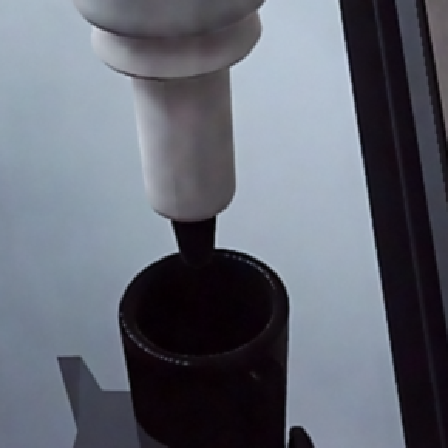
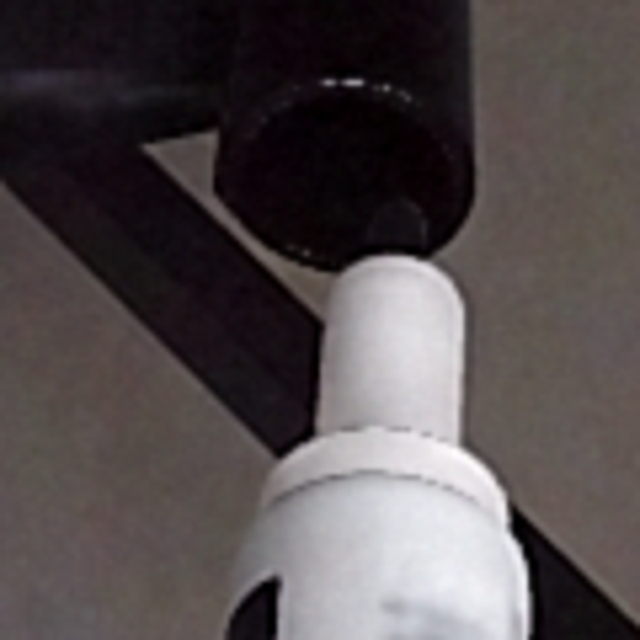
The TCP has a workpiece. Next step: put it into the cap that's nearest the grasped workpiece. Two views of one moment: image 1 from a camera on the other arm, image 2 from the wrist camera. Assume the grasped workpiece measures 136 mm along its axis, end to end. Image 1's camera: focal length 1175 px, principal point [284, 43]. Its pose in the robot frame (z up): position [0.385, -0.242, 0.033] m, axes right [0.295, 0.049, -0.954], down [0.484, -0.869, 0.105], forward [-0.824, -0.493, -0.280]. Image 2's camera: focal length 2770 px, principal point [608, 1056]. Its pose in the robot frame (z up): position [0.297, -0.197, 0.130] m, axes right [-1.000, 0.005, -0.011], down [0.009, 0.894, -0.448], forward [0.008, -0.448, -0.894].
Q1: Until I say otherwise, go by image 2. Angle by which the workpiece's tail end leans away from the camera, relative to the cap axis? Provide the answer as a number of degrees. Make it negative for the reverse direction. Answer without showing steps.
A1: -1
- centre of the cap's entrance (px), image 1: [204, 302]
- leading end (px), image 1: [198, 264]
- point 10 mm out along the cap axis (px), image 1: [198, 207]
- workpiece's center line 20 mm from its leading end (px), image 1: [180, 65]
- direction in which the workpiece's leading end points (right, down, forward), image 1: [0.03, 0.86, 0.51]
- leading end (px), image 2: [398, 206]
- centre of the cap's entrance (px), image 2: [347, 183]
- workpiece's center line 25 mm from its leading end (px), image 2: [382, 548]
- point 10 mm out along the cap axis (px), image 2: [339, 314]
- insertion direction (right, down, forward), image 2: [0.00, -0.87, 0.50]
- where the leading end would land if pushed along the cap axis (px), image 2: [399, 186]
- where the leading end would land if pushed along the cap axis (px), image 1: [198, 279]
